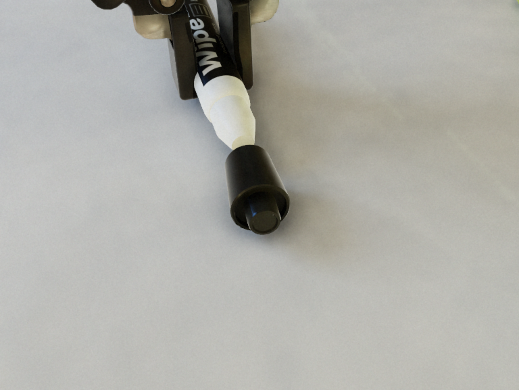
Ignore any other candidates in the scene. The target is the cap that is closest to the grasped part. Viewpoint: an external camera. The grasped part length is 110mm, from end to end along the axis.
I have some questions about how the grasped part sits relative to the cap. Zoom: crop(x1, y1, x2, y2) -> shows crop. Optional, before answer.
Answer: crop(170, 60, 330, 220)
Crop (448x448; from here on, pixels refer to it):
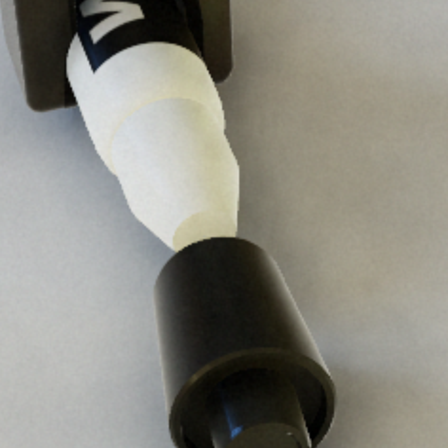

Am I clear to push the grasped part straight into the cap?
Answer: Not yet. Swing the grasped part's rear end 4 degrees right and 5 degrees away from the camera, pivoting on its leading end. Then guide it straight in.

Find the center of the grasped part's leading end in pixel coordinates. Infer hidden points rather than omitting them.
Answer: (204, 236)

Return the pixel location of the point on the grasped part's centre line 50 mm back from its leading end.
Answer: (109, 4)

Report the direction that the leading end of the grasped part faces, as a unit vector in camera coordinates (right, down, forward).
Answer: [0.27, 0.67, -0.69]

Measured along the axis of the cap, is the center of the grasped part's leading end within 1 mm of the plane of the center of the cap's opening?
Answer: No

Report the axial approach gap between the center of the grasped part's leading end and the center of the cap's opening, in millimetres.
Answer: 10.4 mm

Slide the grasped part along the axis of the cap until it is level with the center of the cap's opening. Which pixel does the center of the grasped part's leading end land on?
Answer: (219, 288)
